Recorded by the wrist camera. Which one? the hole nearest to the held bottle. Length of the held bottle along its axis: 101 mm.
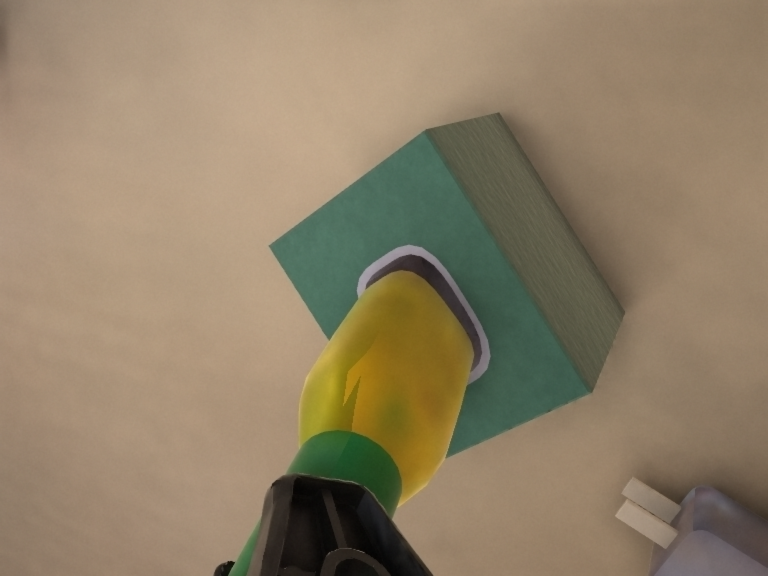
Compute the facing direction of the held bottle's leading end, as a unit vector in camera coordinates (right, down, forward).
[0.24, -0.39, 0.89]
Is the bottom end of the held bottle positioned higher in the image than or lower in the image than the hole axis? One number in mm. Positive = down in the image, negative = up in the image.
-0.4
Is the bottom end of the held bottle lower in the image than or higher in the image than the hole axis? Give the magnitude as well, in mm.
higher, 0.4 mm
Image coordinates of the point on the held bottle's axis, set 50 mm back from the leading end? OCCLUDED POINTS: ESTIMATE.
x=358, y=456
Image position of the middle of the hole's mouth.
x=421, y=322
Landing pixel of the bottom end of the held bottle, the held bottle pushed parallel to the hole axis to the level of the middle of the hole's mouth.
x=424, y=321
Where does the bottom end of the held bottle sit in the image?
x=417, y=327
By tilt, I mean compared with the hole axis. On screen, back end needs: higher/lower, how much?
Higher, 6°
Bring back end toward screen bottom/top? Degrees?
Toward screen top, 6°
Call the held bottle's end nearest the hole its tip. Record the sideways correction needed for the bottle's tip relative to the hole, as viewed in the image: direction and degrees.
Right, 10°
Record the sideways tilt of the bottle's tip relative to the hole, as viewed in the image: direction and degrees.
Left, 10°
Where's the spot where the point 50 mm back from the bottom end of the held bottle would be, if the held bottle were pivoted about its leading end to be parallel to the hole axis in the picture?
x=308, y=421
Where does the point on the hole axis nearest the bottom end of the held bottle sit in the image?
x=414, y=328
